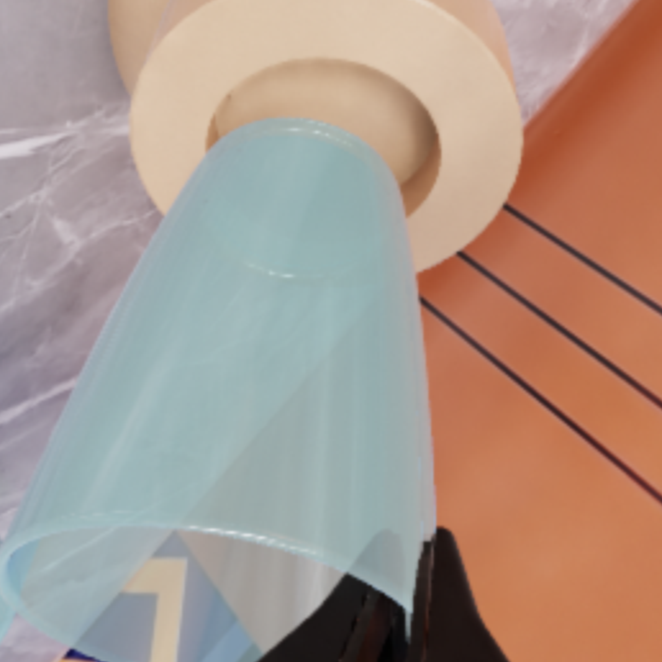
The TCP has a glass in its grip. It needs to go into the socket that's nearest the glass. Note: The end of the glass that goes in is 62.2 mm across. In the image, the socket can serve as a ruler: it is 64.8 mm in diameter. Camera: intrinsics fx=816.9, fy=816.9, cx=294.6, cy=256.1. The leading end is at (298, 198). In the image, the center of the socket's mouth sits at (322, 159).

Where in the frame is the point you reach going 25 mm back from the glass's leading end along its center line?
(285, 264)
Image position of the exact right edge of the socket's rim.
(439, 171)
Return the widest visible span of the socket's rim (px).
235
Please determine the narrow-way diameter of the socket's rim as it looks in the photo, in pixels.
184
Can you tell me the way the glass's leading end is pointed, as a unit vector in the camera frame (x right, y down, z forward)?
[0.14, -0.72, 0.68]
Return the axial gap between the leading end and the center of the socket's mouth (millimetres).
9
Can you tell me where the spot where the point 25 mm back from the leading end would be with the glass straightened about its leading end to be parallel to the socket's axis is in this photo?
(290, 264)
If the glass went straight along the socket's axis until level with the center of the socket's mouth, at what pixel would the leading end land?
(300, 176)
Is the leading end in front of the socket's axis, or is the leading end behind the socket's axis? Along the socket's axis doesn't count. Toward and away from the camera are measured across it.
behind
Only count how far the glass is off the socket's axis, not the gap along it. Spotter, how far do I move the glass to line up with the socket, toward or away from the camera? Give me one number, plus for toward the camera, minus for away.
+7 mm
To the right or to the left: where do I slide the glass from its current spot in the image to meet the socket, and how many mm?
To the right, 5 mm
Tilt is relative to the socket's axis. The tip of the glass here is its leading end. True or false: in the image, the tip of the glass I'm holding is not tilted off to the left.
True
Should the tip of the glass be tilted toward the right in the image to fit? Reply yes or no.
no
